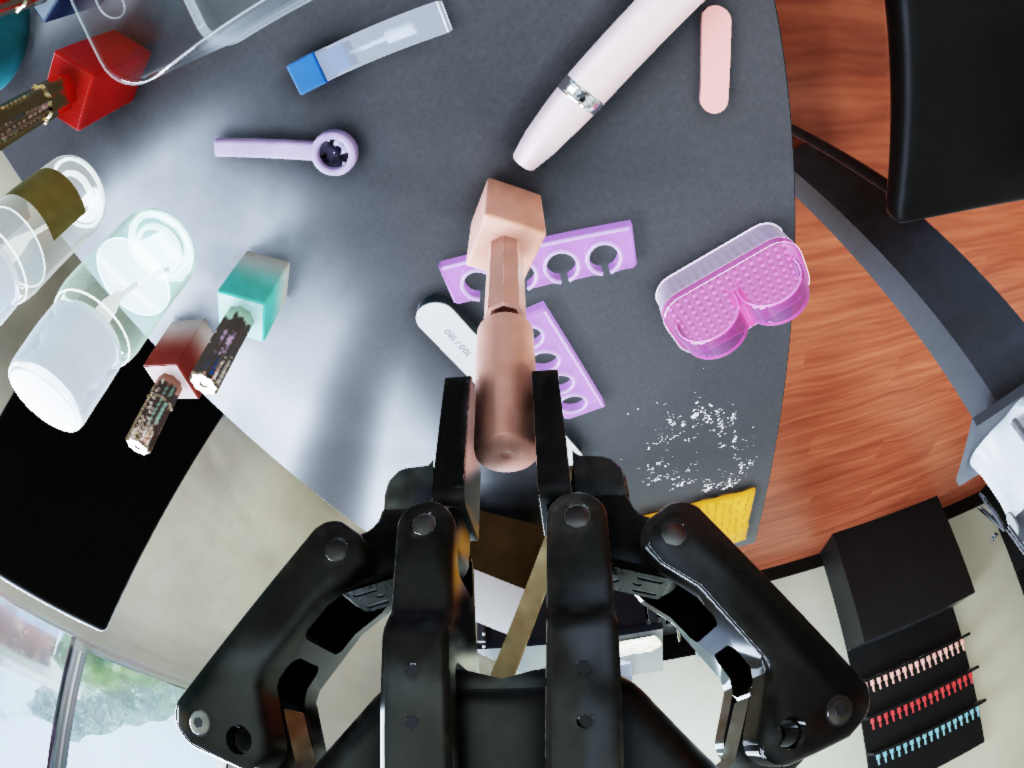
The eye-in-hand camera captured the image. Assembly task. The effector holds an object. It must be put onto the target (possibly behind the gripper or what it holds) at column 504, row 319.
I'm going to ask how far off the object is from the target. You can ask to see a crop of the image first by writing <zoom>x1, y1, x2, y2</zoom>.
<zoom>400, 250, 590, 440</zoom>
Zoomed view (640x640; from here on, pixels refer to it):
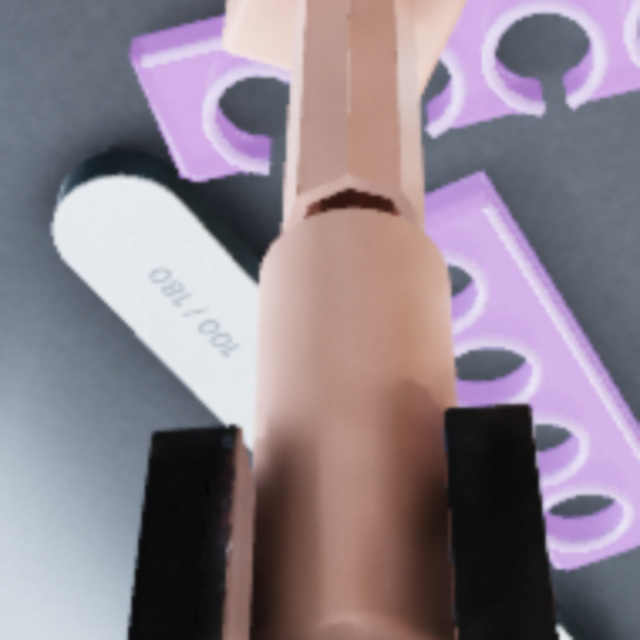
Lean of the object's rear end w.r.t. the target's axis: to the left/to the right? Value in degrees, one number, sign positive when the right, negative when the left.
1
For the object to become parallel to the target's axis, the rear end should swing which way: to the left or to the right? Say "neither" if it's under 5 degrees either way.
neither
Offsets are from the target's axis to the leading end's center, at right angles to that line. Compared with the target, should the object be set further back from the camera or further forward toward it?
Further forward
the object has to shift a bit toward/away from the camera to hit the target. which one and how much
toward, 2.4 mm
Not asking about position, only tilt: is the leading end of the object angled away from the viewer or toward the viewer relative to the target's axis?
away
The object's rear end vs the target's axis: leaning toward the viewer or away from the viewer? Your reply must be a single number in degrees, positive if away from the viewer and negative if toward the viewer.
-2
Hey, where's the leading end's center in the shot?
[354, 284]
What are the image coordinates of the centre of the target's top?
[353, 232]
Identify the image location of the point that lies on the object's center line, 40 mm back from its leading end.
[358, 617]
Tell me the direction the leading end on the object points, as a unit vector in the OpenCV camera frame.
[-0.02, -0.71, 0.70]
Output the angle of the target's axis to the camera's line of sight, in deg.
39 degrees
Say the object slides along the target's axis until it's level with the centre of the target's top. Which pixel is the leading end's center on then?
[354, 251]
